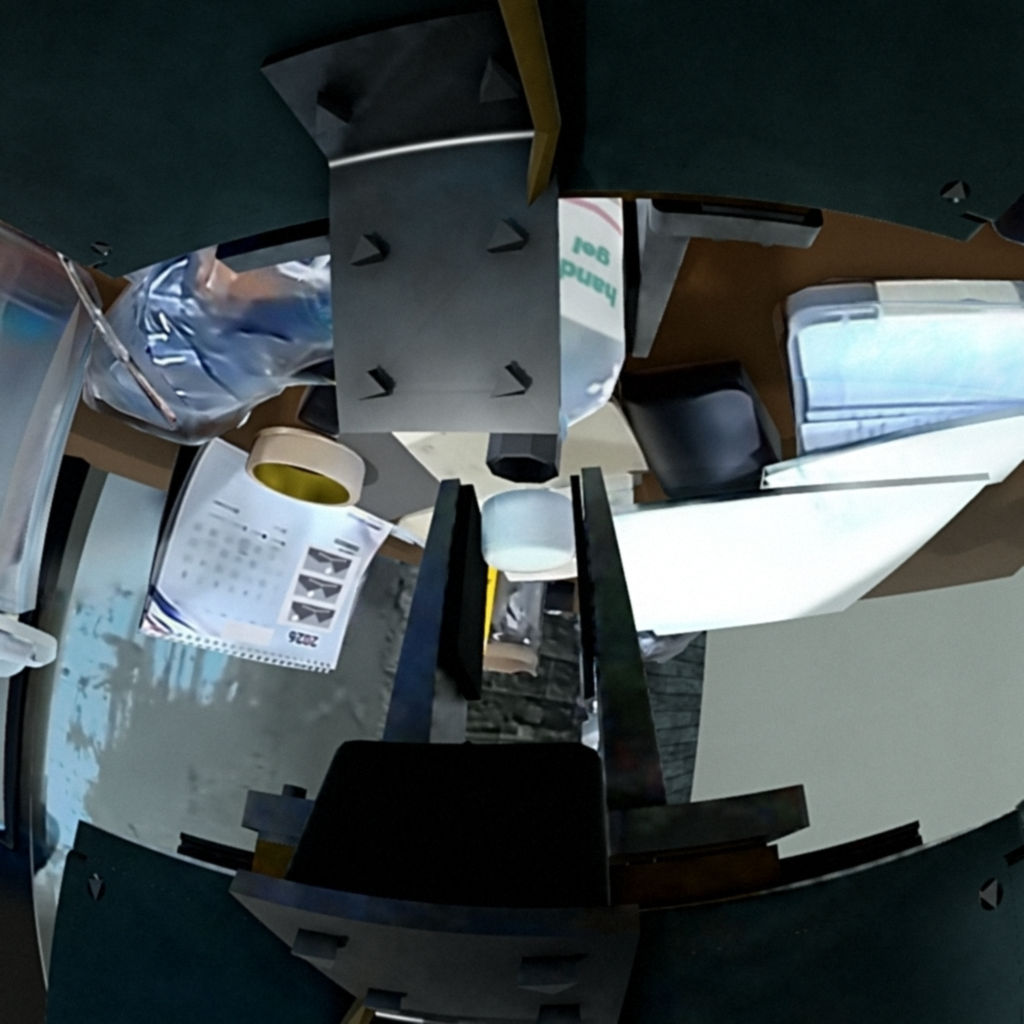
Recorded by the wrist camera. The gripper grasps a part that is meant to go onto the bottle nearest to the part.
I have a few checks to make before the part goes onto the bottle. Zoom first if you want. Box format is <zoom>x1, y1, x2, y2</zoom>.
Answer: <zoom>460, 410, 640, 590</zoom>
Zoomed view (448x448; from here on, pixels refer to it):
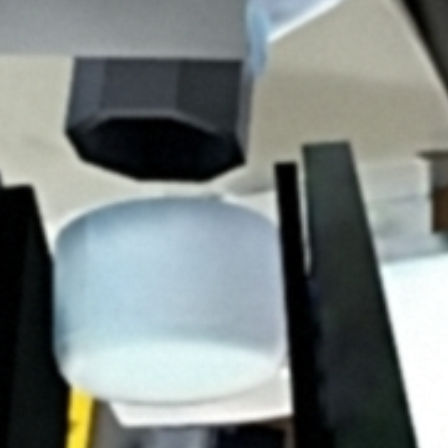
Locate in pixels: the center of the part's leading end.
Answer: [167, 247]
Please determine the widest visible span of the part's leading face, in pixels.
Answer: 229
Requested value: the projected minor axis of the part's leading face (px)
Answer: 93
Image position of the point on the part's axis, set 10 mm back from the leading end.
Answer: [170, 346]
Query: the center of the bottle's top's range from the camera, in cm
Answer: 12.0 cm
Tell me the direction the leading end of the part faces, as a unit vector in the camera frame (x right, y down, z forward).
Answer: [-0.01, -0.92, 0.40]
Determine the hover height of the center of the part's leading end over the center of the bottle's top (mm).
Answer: 7
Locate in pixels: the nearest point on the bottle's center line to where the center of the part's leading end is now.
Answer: [148, 218]
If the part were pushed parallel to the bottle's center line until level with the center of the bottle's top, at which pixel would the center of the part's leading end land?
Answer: [174, 180]
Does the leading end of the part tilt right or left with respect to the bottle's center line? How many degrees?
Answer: 7 degrees left
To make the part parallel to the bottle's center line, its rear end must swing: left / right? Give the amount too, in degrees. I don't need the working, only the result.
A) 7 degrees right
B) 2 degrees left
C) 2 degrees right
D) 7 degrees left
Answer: D
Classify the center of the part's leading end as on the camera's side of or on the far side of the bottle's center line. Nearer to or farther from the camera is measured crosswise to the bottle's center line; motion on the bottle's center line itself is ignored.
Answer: far side
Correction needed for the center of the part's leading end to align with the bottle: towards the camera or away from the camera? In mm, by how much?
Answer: 7 mm towards
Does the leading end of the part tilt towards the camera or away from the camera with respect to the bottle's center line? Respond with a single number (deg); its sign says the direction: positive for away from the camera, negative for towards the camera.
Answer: +5
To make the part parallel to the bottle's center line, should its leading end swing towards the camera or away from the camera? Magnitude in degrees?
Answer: 5 degrees towards
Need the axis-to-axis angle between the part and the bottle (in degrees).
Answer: 8
